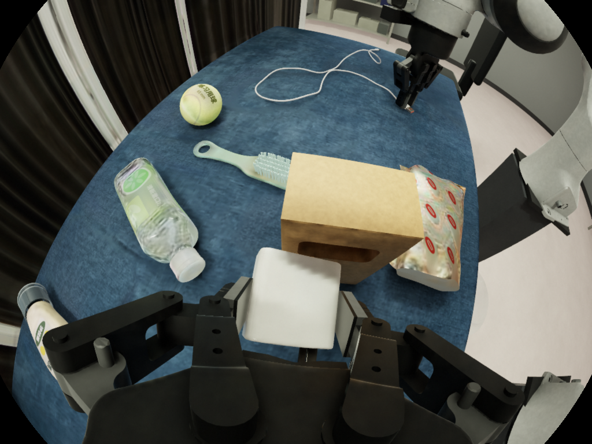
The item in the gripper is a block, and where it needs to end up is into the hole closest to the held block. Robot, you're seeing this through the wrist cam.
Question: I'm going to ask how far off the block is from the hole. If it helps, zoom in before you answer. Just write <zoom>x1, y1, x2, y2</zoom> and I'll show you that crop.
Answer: <zoom>130, 160, 390, 420</zoom>
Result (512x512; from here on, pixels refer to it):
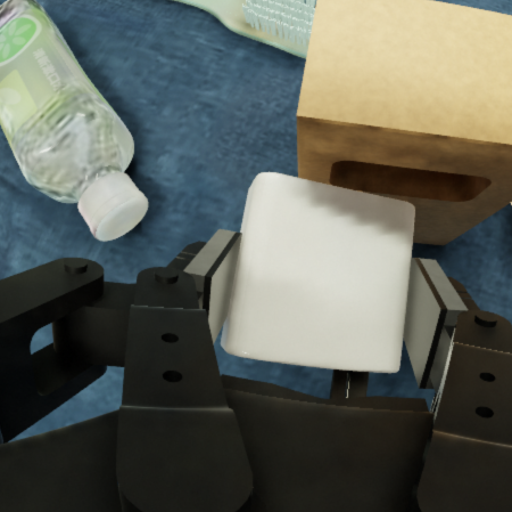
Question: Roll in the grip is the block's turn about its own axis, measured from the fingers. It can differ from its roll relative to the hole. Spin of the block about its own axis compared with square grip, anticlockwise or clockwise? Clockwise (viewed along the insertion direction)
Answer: clockwise
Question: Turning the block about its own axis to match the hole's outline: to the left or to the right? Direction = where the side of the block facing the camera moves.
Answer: left
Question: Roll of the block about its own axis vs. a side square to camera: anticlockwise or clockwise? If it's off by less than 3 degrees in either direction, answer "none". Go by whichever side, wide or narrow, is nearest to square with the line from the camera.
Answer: clockwise
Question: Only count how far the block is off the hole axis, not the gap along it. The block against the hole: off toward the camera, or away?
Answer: toward the camera
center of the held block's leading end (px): (331, 197)
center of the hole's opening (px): (408, 183)
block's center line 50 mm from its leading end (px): (308, 359)
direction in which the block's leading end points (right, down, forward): [0.13, -0.89, 0.43]
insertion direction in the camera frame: [0.12, -0.89, 0.43]
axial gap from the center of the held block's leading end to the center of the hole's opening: 8.0 mm
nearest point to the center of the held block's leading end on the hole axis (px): (406, 207)
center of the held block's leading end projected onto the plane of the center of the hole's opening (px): (334, 173)
